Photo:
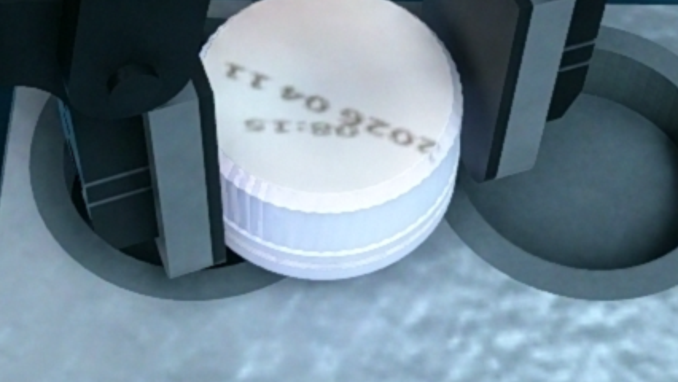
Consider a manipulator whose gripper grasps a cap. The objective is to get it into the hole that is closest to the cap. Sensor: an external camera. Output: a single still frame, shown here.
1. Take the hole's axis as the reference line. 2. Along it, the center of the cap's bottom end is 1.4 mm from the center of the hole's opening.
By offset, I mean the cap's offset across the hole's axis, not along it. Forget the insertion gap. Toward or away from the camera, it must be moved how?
Away from the camera

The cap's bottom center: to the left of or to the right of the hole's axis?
Right
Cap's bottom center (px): (323, 162)
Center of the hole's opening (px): (200, 149)
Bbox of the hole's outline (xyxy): [63, 41, 335, 269]
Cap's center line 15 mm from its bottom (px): (325, 91)
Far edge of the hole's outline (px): (202, 41)
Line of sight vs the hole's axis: 34°
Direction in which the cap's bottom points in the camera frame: [-0.06, 0.64, 0.77]
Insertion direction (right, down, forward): [-0.07, 0.64, 0.77]
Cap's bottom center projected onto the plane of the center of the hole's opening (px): (322, 168)
